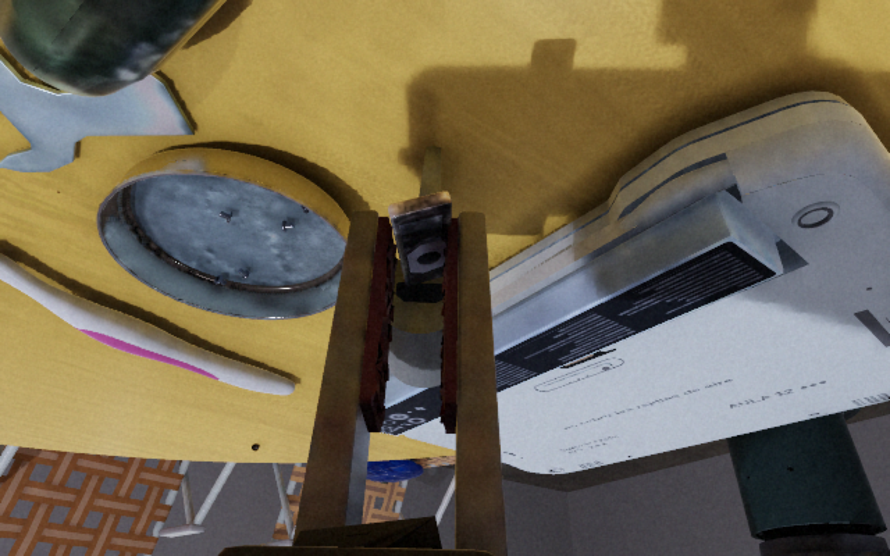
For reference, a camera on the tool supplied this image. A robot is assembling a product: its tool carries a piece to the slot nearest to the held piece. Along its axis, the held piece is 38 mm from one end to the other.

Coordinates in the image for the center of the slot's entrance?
(421, 292)
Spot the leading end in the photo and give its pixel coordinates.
(427, 276)
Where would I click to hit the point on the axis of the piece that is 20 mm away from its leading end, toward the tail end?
(424, 242)
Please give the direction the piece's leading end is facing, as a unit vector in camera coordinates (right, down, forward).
[0.00, 0.35, 0.94]
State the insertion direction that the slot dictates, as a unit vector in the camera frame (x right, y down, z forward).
[-0.01, 0.55, 0.83]
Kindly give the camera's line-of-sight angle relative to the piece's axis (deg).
21
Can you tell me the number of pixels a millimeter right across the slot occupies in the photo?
3.9
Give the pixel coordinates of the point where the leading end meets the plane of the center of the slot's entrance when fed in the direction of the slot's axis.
(427, 292)
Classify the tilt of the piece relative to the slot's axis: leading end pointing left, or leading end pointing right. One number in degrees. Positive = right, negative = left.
1
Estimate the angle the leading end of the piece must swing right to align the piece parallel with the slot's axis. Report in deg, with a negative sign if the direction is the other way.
-1
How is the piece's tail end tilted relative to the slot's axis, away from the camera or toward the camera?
Toward
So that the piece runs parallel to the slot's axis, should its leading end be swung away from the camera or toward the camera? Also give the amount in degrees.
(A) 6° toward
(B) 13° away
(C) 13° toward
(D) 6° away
C
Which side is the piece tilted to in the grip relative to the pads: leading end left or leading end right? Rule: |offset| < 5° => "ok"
ok
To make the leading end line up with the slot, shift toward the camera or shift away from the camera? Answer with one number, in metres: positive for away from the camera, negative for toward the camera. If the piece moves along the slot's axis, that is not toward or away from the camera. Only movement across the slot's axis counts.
0.000
